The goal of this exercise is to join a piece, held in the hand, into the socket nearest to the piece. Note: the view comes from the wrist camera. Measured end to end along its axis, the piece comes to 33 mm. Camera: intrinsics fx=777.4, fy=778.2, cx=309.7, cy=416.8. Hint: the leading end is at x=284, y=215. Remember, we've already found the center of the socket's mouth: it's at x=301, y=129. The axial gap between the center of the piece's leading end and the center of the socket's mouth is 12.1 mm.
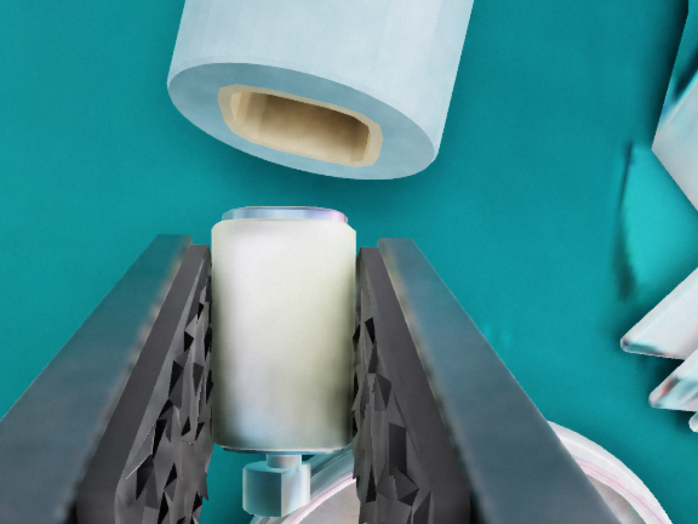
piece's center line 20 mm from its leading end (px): x=283, y=397
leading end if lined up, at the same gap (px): x=278, y=228
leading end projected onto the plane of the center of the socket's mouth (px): x=310, y=107
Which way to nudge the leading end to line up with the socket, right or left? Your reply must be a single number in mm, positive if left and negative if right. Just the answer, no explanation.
0.3
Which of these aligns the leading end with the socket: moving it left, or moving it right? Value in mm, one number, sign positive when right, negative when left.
-0.3
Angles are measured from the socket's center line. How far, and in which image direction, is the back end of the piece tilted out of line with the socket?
13° to the right
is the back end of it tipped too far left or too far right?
right
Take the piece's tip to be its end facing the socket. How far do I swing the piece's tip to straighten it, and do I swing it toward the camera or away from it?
4°, away from the camera
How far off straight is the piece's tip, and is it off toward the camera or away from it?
4°, toward the camera
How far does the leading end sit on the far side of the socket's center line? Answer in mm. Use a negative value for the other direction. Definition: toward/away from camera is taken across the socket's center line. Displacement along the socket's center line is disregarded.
-7.6
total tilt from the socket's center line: 14°
